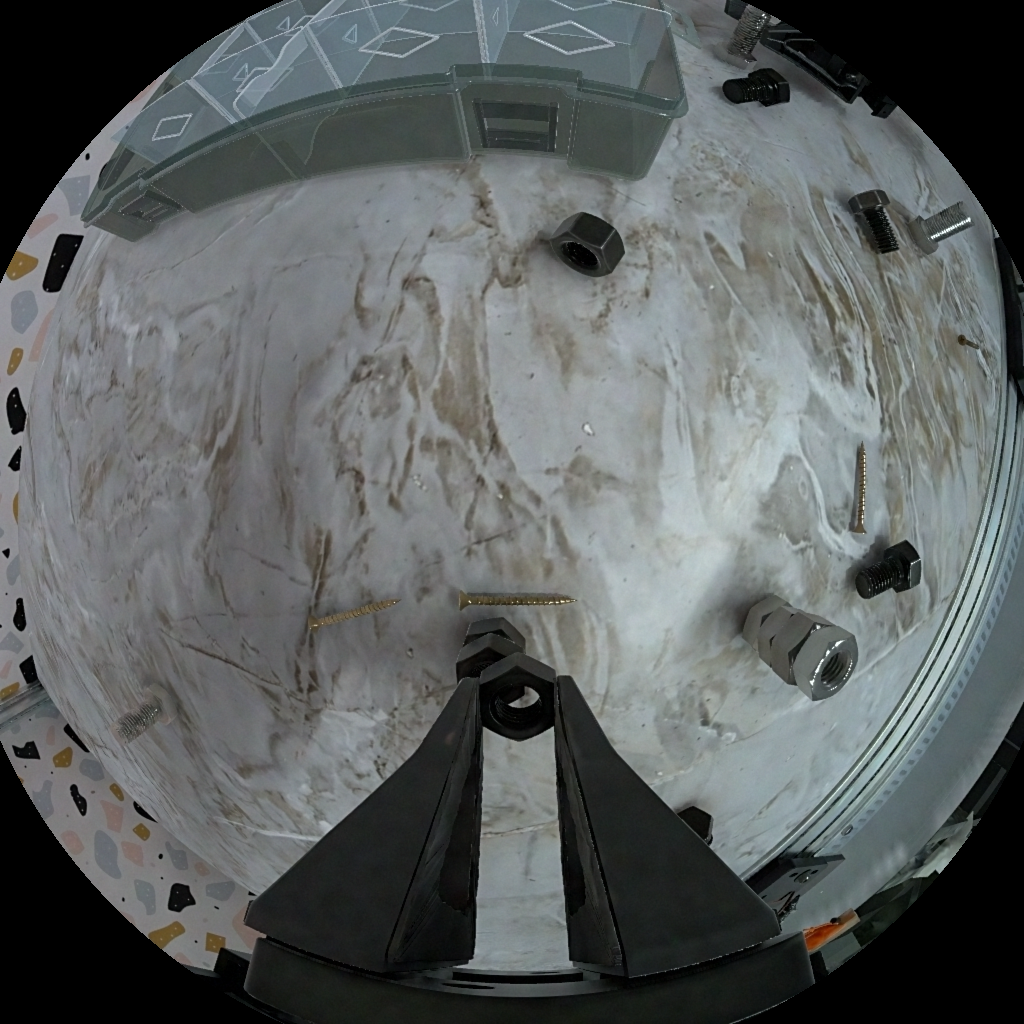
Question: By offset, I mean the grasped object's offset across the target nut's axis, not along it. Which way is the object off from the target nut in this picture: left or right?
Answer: right

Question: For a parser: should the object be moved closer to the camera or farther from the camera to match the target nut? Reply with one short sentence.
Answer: It should be moved farther from the camera.

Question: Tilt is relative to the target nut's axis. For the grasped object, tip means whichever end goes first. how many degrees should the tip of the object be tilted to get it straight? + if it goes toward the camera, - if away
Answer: +7°

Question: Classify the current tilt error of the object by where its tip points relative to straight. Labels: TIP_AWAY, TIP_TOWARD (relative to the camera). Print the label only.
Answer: TIP_AWAY
